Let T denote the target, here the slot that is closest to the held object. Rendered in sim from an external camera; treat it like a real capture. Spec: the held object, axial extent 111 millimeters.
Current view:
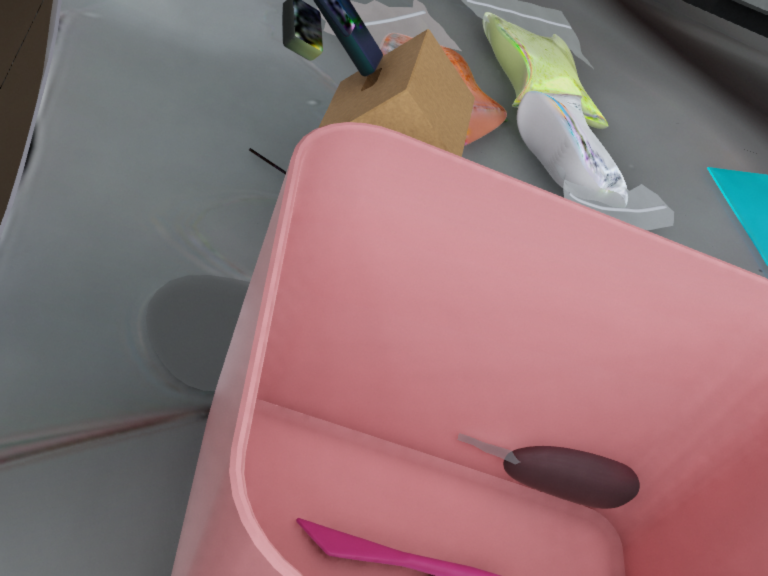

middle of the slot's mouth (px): (371, 79)
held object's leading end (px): (374, 67)
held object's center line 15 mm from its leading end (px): (351, 30)
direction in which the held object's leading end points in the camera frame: [0.52, 0.76, 0.39]
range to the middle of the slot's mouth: 40.5 cm
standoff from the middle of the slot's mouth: 3 mm
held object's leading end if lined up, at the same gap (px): (366, 72)
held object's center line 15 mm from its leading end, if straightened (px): (349, 31)

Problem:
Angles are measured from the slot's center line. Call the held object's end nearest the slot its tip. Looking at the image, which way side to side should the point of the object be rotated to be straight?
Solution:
Right

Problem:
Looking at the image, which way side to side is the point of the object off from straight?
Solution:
Left

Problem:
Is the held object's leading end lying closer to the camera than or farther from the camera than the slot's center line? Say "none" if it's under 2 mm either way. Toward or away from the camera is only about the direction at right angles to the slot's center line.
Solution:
none
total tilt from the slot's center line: 3.0°
